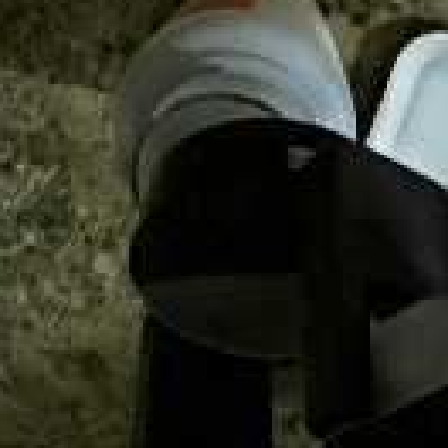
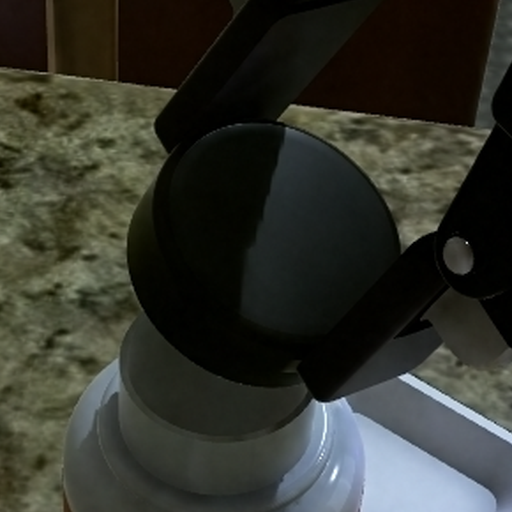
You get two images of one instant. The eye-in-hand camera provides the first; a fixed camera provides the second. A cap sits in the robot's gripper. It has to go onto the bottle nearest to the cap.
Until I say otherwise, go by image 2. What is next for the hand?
Tilt the cap's back end 20 degrees left and 9 degrees away from the camera, pivoting on its leading end. Move the cap 3.3 mm left and 8.2 mm toward the camera. Then slide it straight on.
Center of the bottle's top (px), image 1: (221,181)
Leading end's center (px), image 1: (272,215)
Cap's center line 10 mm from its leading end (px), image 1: (268,266)
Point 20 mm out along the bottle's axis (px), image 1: (209,234)
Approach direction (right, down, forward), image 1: [0.00, -0.40, 0.92]
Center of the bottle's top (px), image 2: (219,361)
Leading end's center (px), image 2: (247,273)
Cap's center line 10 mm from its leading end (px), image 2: (272,240)
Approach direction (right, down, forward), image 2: [-0.01, 0.66, 0.75]
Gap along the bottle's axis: 11.9 mm
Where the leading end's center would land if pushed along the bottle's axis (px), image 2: (243,323)
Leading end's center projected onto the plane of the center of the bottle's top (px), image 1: (273,185)
